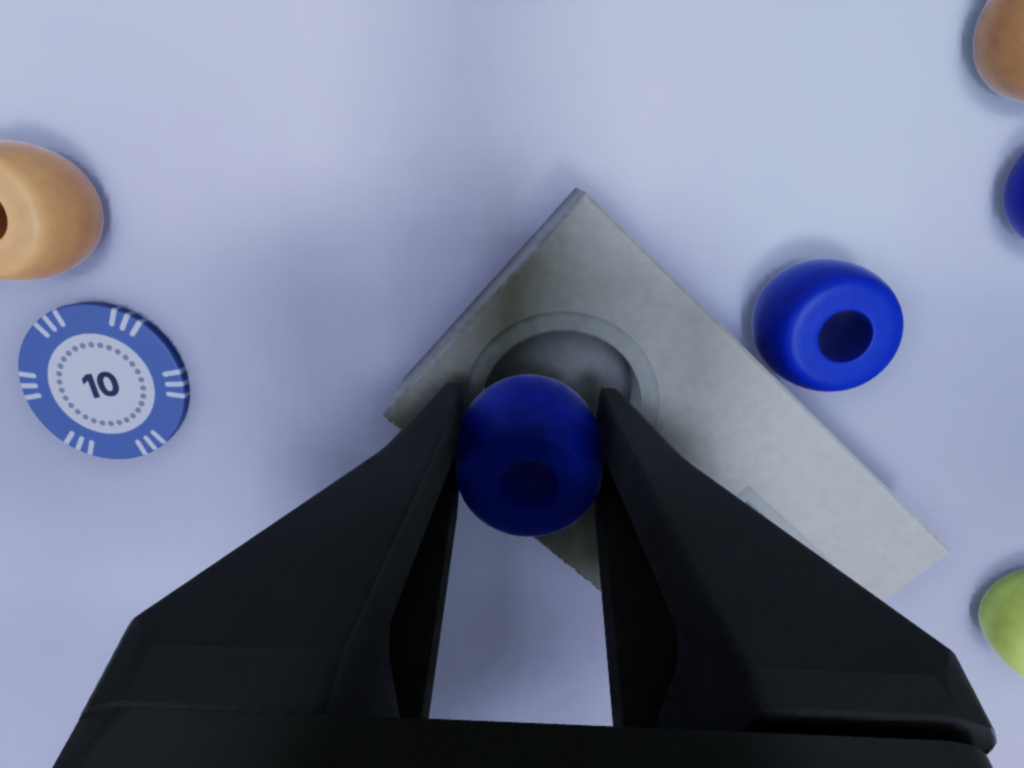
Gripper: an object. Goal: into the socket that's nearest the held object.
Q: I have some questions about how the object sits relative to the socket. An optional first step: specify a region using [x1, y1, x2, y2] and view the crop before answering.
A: [300, 220, 670, 590]
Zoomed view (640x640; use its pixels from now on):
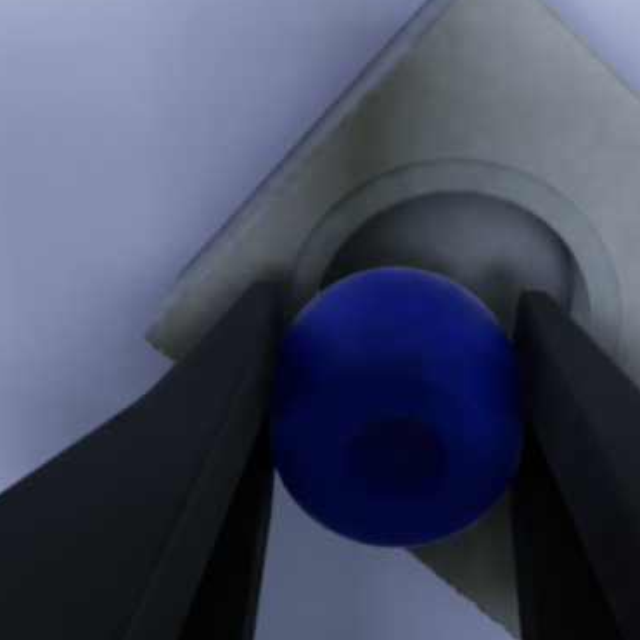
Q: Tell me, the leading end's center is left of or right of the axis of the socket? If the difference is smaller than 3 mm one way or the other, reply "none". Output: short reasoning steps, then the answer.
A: Leading end at x=395, y=355, socket at x=451, y=324
Gap along the axis ≈ 3.0 mm
Pushed straight in, it lands at x=395, y=345
Its miss has a component of 58.3 px left
Scale that way ≈ 8.31 px/mm
Offset = 58.3 / 8.31 = 7.0 mm
=> left
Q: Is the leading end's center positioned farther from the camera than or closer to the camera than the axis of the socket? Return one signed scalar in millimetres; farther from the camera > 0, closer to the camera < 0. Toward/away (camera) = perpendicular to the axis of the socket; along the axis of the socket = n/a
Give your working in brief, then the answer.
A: Leading end at x=395, y=355, socket at x=451, y=324
Gap along the axis ≈ 3.0 mm
Pushed straight in, it lands at x=395, y=345
Its miss has a component of 15.6 px farther from the camera
Scale that way ≈ 7.73 px/mm
Offset = 15.6 / 7.73 = 2.0 mm
=> 2.0
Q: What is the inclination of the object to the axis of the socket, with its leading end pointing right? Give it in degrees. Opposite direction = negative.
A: 1
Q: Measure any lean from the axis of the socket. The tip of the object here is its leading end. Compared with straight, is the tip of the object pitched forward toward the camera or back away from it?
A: The tip is pitched forward toward the camera.
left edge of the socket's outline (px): x=314, y=337
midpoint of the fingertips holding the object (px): x=397, y=329
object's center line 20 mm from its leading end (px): x=395, y=454
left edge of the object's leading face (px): x=292, y=363
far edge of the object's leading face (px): x=405, y=440
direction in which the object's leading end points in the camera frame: [0.02, -0.46, 0.89]
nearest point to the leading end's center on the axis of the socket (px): x=453, y=333
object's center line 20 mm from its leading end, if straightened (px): x=397, y=430
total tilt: 8°
